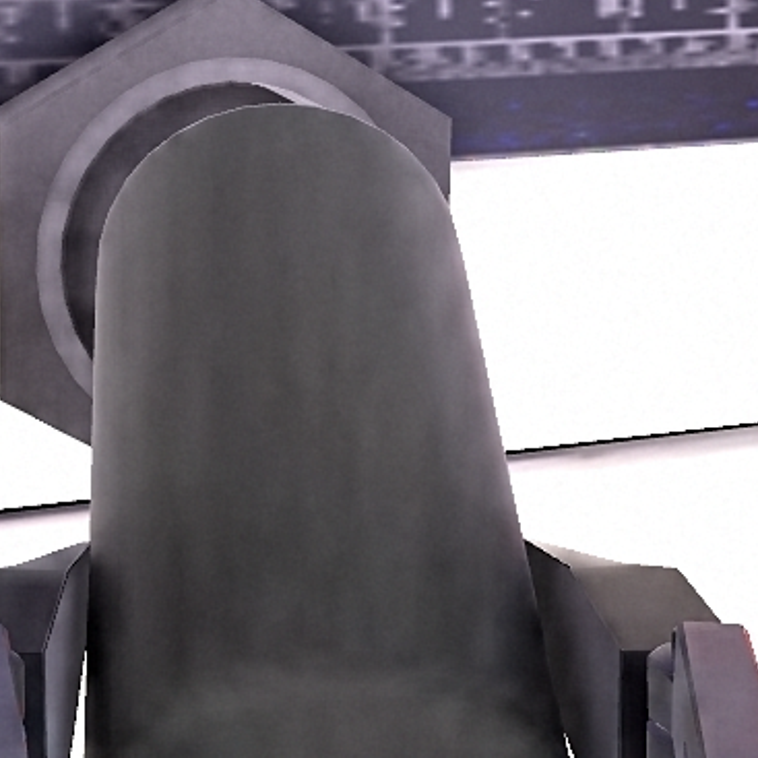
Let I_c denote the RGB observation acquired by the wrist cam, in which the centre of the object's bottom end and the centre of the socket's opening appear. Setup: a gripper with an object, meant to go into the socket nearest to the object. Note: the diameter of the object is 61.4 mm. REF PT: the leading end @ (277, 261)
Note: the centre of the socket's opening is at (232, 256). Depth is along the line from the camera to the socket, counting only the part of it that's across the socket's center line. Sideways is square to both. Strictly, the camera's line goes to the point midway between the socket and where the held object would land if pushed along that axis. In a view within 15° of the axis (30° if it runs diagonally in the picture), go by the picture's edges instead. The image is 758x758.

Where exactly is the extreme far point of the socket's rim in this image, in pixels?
(378, 328)
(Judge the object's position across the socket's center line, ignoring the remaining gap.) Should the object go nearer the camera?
Yes
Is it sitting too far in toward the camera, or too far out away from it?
Too far out away from it
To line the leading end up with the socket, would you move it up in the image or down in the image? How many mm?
2.7 mm down
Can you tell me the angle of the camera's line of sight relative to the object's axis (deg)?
30
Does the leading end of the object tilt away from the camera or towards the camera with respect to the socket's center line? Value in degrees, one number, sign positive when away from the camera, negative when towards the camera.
3
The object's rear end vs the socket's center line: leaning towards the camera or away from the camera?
Towards
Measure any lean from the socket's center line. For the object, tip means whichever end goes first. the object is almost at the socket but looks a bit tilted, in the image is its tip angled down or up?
its tip is angled up.
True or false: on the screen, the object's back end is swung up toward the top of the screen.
False
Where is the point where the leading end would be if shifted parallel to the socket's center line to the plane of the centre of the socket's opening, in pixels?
(254, 250)
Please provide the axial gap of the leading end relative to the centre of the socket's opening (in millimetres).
14.0
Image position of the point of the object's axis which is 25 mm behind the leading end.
(284, 340)
